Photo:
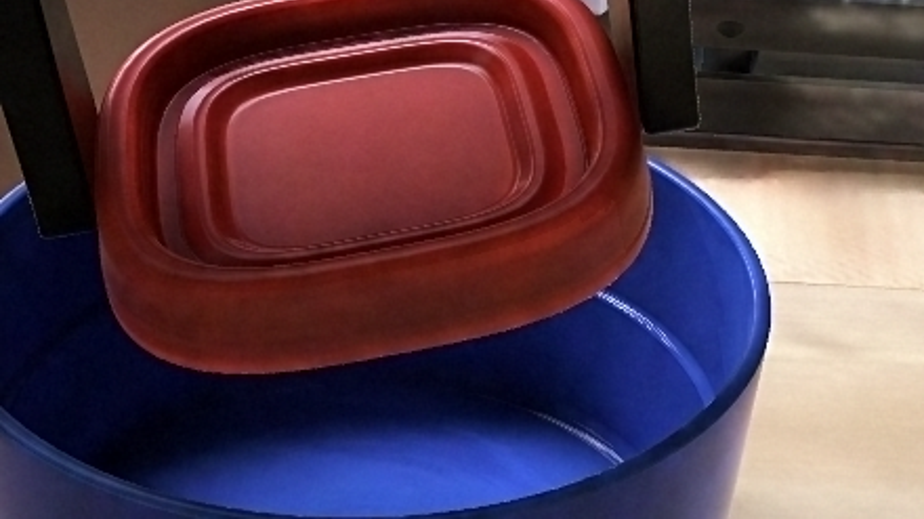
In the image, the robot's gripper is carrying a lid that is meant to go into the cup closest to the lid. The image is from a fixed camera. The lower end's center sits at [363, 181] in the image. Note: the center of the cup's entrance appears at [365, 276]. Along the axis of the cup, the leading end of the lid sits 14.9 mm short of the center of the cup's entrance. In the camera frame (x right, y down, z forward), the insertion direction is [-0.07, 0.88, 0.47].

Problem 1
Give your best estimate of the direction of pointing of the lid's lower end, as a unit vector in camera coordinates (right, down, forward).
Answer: [0.07, 0.81, 0.58]

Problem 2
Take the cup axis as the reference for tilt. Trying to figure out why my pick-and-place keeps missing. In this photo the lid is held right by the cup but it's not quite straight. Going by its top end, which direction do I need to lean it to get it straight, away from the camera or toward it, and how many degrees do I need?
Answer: Away from the camera, 6.9°

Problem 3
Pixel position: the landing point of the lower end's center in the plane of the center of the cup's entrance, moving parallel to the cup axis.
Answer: [363, 280]

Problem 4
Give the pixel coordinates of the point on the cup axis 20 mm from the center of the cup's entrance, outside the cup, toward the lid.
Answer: [365, 142]

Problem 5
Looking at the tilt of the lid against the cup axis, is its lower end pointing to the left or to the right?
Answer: right

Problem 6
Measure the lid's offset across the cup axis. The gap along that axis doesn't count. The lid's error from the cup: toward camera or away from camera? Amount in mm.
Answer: Toward camera, 1 mm.

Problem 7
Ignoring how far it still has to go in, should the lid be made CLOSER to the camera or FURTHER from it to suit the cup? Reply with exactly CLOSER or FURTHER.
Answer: FURTHER

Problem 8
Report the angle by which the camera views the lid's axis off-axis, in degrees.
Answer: 54.4°

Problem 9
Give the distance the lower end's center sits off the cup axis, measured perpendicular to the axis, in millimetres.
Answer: 1 mm
